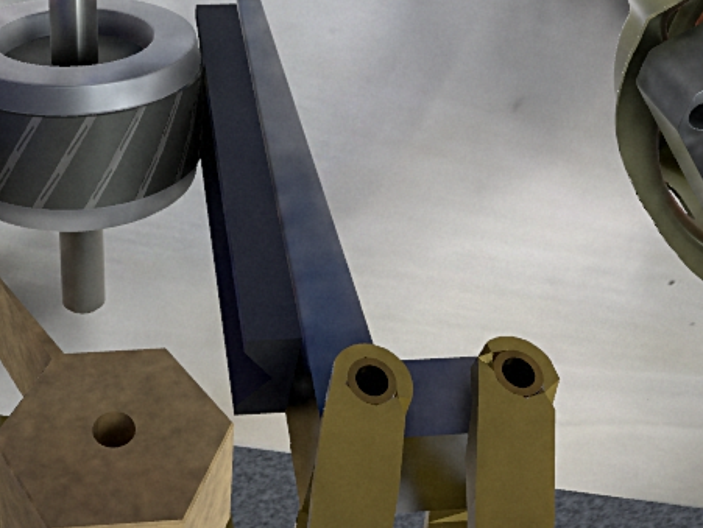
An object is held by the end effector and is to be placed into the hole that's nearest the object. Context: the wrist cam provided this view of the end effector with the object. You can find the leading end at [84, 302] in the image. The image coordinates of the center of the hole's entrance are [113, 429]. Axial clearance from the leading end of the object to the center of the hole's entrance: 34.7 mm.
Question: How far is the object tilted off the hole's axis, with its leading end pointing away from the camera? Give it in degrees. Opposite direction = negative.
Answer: -7.5
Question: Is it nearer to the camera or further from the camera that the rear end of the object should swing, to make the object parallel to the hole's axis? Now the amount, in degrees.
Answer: 7.5 degrees nearer
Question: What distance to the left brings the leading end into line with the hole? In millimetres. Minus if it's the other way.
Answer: -5.1
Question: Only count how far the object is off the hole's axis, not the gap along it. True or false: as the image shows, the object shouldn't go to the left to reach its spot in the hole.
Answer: True
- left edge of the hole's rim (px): [92, 430]
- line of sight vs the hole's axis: 40.4 degrees
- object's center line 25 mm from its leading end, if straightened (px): [79, 195]
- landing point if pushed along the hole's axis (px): [89, 432]
